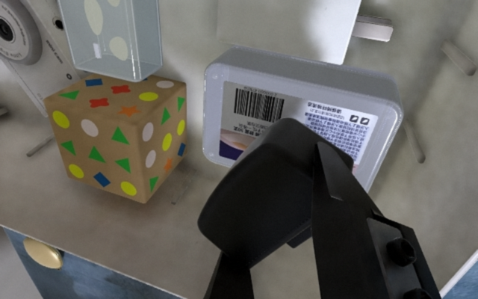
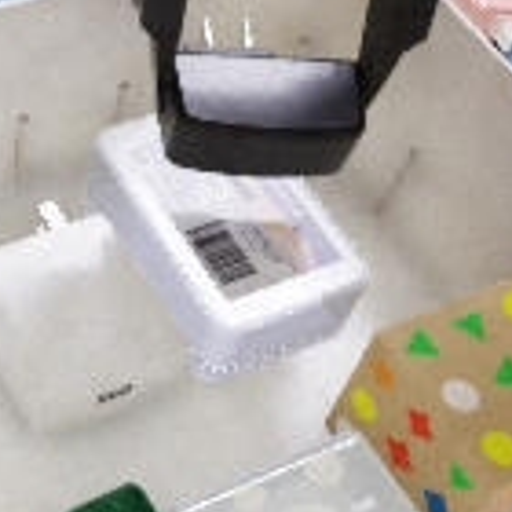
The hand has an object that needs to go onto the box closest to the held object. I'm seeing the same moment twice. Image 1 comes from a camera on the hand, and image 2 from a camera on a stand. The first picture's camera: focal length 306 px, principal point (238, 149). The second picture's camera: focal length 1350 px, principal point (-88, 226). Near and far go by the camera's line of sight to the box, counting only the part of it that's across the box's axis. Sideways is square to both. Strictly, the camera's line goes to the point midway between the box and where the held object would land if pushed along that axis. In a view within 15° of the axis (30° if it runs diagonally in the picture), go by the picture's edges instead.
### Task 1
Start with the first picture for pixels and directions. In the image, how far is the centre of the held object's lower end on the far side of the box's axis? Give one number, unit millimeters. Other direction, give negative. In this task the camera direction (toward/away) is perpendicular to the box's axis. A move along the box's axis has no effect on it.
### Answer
0
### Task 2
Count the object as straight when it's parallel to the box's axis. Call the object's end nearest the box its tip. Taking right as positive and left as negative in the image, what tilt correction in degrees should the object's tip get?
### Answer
-5°
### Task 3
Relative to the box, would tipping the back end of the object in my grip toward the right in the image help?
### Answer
Yes
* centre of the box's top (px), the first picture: (286, 138)
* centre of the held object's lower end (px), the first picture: (272, 177)
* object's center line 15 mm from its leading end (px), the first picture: (260, 200)
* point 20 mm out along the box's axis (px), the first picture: (277, 161)
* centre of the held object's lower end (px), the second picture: (250, 139)
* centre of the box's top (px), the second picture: (229, 202)
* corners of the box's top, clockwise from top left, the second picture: (86, 132), (233, 86), (382, 277), (224, 337)
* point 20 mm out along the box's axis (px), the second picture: (243, 164)
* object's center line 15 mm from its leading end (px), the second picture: (262, 110)
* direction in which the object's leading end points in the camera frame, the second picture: [-0.05, 0.54, 0.84]
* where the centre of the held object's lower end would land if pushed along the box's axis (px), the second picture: (227, 201)
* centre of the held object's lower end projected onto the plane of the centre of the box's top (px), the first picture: (288, 138)
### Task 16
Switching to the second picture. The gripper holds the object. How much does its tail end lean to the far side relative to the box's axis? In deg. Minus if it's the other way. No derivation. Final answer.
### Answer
-4
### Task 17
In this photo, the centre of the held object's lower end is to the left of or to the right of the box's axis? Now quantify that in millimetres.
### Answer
1 mm left
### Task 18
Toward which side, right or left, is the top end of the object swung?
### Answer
right
